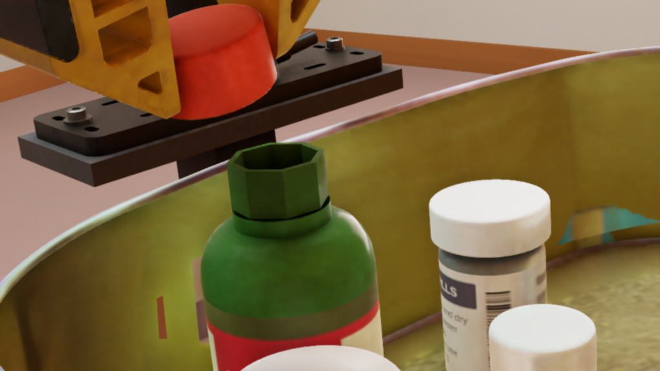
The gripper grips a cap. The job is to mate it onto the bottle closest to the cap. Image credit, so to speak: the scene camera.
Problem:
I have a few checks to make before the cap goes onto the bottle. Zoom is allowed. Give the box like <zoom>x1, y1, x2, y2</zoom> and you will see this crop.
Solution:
<zoom>30, 0, 340, 310</zoom>
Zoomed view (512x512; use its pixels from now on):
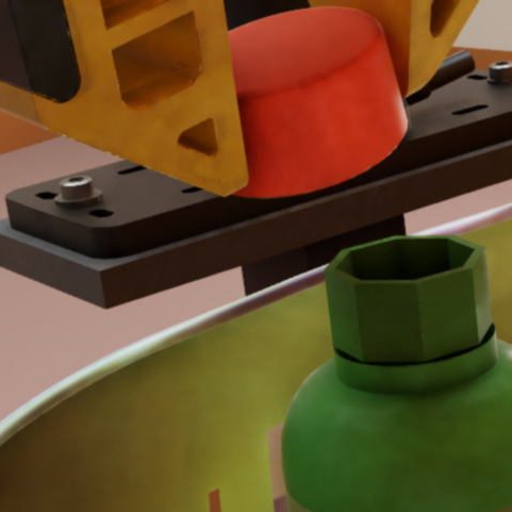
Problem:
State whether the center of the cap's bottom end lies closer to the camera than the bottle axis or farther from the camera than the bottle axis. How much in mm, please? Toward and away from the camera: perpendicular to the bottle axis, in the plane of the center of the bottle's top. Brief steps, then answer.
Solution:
Leading end at (308, 148), bottle at (405, 257)
Gap along the axis ≈ 16.7 mm
Pushed straight on, it lands at (323, 268)
Its miss has a component of 1.0 px closer to the camera
Scale that way ≈ 2.21 px/mm
Offset = 1.0 / 2.21 = 0.5 mm
Final answer: 0.5 mm closer
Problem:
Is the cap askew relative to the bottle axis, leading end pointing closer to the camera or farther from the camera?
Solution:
farther
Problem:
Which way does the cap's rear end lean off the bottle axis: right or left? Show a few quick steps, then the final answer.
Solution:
Leading end at (308, 148)
10 mm back along its center line: (288, 81)
If it were straight, that would be at (299, 74)
The difference has a component of 11.3 px left
At about 7.7 px/mm, that's 11.3 / 7.7 = 1.5 mm
Its rear end leans asin(1.5 / 10) = 9° that way, so its leading end points right
Final answer: left
